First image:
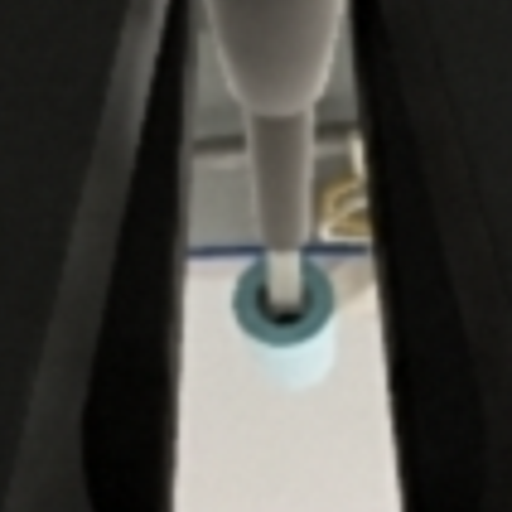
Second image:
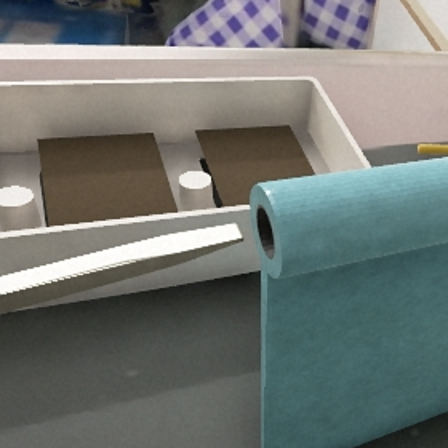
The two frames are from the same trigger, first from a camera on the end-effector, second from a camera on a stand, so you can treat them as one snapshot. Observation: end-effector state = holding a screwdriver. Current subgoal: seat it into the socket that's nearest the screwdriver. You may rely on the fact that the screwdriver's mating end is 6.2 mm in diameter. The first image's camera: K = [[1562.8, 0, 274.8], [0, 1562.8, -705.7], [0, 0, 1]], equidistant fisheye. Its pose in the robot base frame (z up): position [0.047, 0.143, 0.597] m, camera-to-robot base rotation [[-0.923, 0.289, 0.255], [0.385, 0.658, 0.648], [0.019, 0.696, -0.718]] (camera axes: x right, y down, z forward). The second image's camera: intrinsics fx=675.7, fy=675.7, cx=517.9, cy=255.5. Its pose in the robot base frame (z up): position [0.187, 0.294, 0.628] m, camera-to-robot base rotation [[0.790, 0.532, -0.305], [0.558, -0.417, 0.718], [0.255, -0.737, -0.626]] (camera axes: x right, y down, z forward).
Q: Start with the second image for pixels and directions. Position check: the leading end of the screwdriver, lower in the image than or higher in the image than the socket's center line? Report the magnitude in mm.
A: higher, 0.6 mm
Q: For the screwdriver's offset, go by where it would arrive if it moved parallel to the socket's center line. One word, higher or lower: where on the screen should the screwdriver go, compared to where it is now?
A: lower
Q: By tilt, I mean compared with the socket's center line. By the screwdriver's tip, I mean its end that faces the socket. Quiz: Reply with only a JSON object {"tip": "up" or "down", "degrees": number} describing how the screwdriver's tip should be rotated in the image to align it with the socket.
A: {"tip": "down", "degrees": 5}
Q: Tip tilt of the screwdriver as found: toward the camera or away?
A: As found, the tip is tilted 6° toward the camera.
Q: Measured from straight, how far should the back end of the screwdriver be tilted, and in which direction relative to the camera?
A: 6°, toward the camera
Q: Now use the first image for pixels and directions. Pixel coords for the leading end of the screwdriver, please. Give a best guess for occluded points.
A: [285, 300]
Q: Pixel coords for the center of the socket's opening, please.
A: [283, 299]
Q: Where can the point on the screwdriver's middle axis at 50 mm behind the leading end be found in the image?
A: [280, 164]
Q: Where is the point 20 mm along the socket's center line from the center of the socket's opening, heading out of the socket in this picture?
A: [279, 275]
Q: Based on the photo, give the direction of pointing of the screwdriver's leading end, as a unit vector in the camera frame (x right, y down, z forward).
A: [0.02, 0.81, 0.59]
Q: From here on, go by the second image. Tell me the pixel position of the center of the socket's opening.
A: [265, 231]
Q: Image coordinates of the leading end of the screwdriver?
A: [240, 231]
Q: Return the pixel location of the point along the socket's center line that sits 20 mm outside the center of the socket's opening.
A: [99, 261]
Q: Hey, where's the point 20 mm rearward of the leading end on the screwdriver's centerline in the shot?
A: [72, 276]
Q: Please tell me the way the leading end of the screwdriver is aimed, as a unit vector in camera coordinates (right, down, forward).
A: [0.84, -0.29, 0.46]
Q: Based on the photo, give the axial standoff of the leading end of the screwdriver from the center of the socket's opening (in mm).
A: 3.2 mm
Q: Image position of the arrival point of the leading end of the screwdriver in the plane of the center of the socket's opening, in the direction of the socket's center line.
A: [264, 227]
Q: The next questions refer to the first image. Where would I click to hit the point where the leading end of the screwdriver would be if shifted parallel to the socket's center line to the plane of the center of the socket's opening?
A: [285, 304]
